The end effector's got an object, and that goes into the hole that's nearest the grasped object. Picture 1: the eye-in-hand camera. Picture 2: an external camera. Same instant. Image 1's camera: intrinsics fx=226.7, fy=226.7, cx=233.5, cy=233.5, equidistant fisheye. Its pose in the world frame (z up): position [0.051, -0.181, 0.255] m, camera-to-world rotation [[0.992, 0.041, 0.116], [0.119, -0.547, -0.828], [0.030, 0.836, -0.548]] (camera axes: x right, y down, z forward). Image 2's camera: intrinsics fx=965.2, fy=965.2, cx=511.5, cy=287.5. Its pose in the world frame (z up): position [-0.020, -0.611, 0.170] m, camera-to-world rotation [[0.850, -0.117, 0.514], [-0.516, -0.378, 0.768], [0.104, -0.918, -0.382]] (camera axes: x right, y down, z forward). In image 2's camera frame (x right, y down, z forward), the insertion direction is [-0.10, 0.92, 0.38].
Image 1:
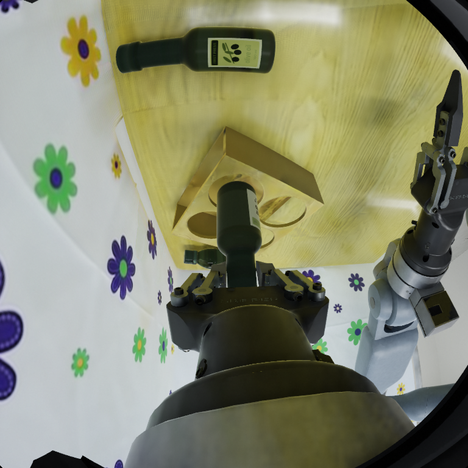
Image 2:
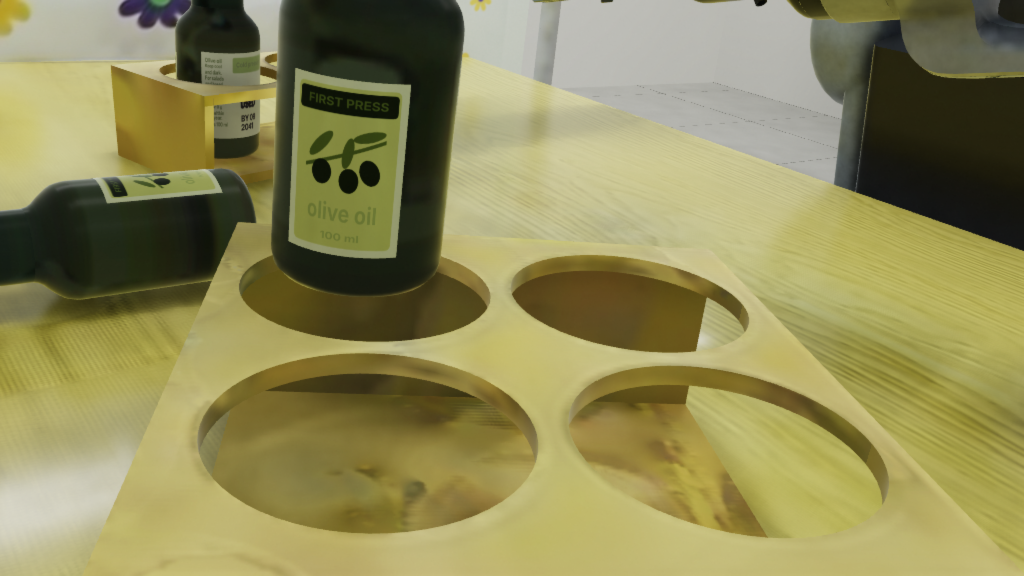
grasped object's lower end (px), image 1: (236, 192)
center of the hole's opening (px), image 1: (236, 194)
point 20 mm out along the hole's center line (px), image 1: (236, 207)
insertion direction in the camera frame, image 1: [-0.03, -0.84, 0.55]
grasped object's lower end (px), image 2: (355, 269)
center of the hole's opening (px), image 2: (367, 286)
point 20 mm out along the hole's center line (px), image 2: (370, 218)
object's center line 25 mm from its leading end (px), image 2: (361, 184)
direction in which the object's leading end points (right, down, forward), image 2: [-0.13, 0.91, 0.39]
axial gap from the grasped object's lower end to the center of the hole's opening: 2.8 mm
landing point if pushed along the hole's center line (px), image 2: (355, 278)
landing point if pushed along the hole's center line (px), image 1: (236, 191)
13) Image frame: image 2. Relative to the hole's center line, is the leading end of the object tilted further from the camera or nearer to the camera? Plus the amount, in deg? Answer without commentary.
1 deg further
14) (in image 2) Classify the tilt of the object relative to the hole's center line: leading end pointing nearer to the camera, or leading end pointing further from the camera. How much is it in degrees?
1 deg further
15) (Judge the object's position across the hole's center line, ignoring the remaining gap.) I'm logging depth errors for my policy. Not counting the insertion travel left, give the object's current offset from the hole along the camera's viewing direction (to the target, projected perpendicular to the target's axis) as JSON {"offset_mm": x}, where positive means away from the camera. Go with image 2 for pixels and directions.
{"offset_mm": 5.9}
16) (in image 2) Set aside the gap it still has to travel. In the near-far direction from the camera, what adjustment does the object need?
Move it nearer the camera.
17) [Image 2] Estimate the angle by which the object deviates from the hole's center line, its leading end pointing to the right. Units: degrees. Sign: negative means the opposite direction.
-1
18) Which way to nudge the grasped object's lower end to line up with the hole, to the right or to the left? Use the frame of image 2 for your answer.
right
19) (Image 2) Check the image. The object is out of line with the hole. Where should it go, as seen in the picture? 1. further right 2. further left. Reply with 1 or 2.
1
